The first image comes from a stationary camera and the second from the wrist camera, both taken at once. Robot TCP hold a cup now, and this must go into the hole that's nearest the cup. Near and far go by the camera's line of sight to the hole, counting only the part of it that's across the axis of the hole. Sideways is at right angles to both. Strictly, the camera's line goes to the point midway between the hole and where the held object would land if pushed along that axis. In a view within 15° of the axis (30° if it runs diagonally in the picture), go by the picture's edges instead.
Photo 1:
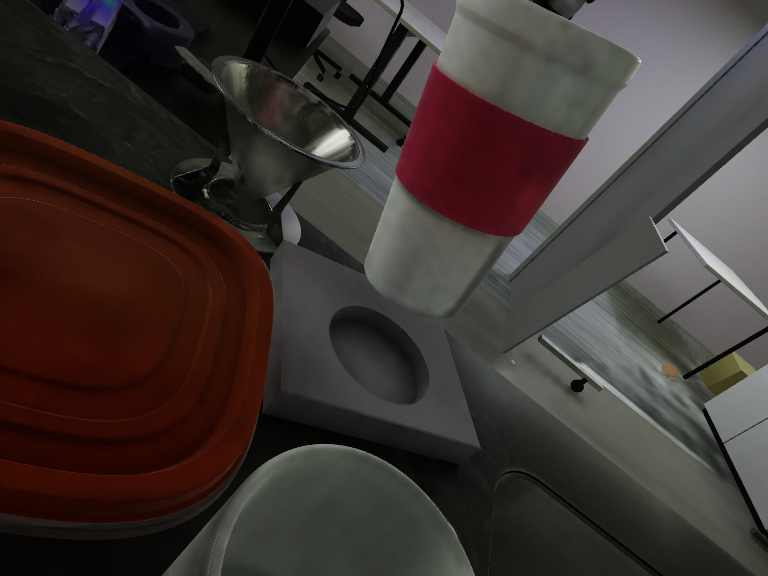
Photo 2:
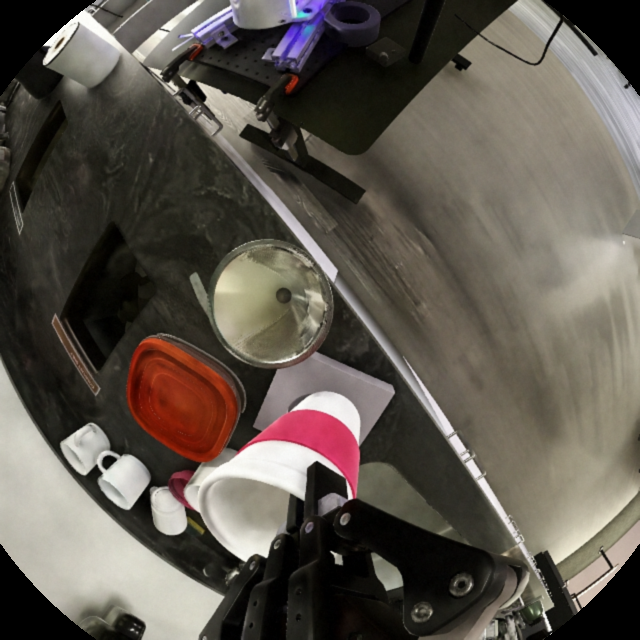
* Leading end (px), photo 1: (413, 284)
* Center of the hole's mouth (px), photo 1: (381, 352)
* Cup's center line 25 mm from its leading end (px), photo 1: (430, 252)
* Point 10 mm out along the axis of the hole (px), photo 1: (390, 342)
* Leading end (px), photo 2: (328, 421)
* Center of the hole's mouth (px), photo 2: (316, 420)
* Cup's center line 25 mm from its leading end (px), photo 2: (322, 431)
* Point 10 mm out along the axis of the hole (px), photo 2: (315, 424)
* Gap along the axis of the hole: 36.7 mm
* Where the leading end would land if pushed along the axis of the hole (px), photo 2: (329, 403)
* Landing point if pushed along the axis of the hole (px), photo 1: (380, 321)
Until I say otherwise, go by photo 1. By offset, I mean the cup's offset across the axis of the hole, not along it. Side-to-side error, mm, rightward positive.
-13.9 mm
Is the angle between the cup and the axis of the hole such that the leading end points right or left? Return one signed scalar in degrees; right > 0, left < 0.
+12
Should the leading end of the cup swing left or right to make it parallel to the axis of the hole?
Left
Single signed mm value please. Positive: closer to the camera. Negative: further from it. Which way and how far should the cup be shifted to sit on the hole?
25.4
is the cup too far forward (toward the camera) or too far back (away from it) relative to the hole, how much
too far back, 25.4 mm
